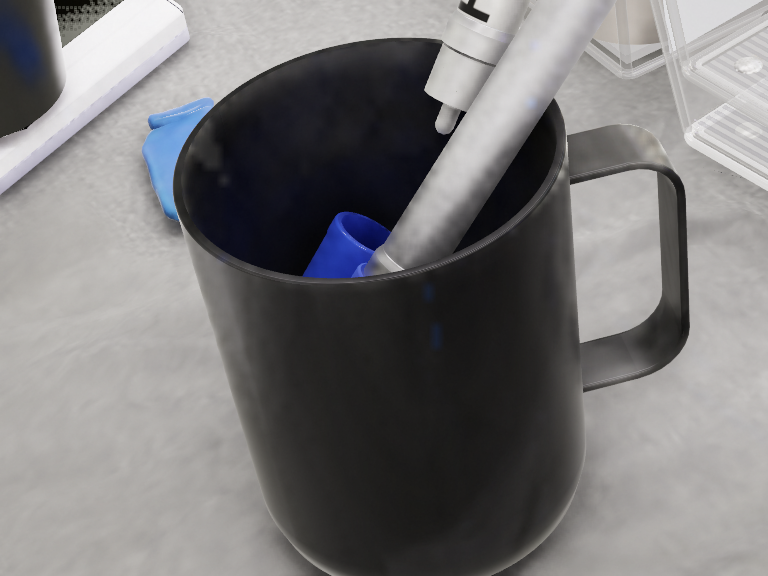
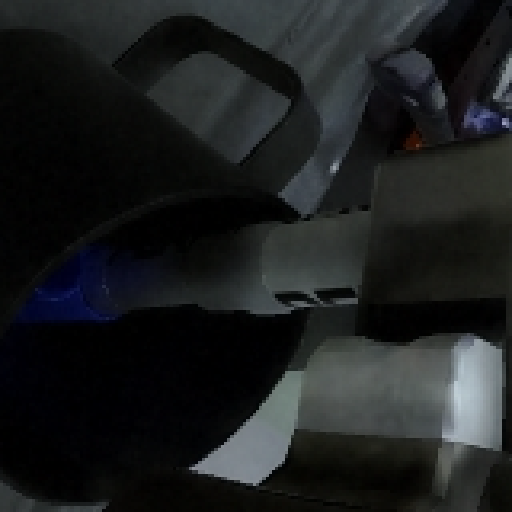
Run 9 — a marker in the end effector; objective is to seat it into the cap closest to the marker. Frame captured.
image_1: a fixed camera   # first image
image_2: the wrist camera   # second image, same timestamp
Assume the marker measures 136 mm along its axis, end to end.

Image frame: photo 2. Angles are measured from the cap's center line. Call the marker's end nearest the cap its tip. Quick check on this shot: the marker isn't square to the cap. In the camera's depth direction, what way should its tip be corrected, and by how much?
Toward the camera, 11.4°

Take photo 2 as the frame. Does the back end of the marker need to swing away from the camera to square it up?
Yes

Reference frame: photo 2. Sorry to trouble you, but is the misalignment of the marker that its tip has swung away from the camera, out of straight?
Yes

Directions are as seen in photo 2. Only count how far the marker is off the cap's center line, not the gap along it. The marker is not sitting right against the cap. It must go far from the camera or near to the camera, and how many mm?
Near to the camera, by 5.6 mm.

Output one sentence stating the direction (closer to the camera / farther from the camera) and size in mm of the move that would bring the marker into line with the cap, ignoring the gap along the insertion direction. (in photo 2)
Move it 5.6 mm closer to the camera.

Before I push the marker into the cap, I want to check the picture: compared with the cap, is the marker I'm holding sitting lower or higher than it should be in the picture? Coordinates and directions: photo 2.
lower

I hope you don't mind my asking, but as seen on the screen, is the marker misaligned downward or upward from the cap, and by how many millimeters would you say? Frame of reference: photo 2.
Downward, 5.3 mm

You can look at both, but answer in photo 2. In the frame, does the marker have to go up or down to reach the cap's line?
It has to go up in the frame.
